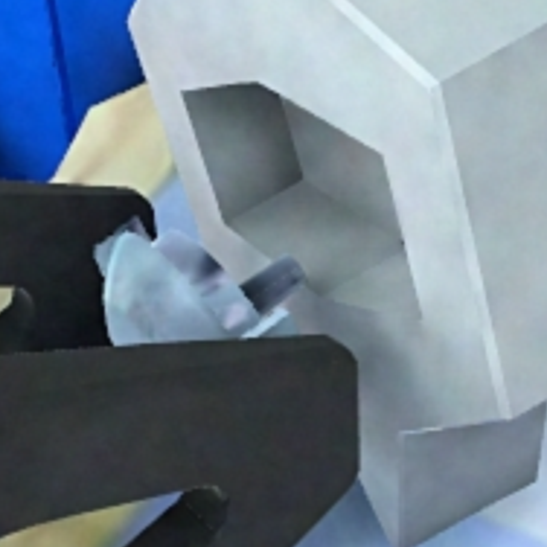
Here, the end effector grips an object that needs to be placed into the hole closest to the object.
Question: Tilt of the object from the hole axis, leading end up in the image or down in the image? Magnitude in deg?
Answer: 7° up

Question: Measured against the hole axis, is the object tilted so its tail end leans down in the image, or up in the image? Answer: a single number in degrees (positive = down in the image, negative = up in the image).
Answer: 7

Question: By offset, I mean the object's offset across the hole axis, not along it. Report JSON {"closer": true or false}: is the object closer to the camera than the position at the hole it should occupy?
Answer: {"closer": false}

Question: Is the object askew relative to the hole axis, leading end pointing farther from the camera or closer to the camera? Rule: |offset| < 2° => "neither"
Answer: closer

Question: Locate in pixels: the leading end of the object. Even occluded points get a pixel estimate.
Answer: x=295, y=268

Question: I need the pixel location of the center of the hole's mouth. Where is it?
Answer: x=290, y=194

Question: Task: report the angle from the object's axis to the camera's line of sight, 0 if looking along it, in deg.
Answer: 75

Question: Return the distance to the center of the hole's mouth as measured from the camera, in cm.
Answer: 12.1 cm

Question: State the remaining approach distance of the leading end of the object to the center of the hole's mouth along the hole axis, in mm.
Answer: 2.0 mm

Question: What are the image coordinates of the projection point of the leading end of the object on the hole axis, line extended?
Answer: x=271, y=205

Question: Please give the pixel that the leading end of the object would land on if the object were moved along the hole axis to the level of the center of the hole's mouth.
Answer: x=314, y=258

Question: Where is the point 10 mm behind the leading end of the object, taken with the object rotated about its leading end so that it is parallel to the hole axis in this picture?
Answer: x=204, y=320
